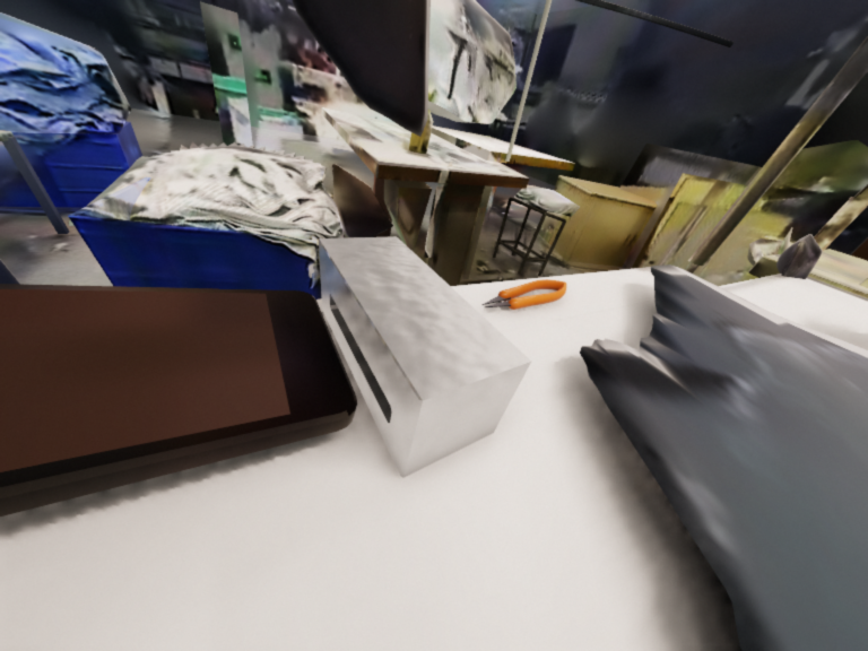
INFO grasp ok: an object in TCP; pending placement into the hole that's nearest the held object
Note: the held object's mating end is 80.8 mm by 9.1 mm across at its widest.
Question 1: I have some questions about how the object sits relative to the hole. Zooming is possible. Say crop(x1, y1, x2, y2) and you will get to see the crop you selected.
crop(0, 110, 520, 630)
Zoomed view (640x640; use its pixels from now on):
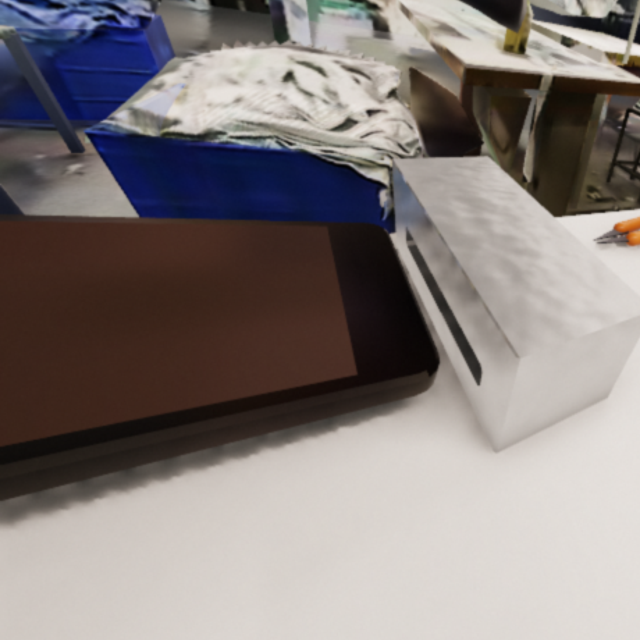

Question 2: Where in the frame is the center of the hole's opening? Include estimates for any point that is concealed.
(436, 292)

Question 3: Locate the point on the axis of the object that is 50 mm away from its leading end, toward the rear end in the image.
(222, 305)

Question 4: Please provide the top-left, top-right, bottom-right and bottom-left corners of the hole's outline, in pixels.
(405, 224), (482, 368), (479, 389), (406, 244)

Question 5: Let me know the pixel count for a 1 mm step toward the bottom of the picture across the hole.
2.7

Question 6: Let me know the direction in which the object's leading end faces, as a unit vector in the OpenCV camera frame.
[0.82, -0.04, 0.58]

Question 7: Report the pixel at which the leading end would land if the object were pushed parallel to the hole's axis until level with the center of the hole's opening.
(436, 284)

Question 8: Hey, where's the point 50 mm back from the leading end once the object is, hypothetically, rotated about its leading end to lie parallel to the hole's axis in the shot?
(228, 328)

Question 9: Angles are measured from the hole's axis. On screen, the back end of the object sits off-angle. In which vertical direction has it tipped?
Up

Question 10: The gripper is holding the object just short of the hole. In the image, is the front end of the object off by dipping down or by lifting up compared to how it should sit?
down

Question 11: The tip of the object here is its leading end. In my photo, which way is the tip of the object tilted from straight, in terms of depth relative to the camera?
Away from the camera

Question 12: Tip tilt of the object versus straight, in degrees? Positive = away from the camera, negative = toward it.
+5°

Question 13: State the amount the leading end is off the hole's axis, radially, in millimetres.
3.6 mm
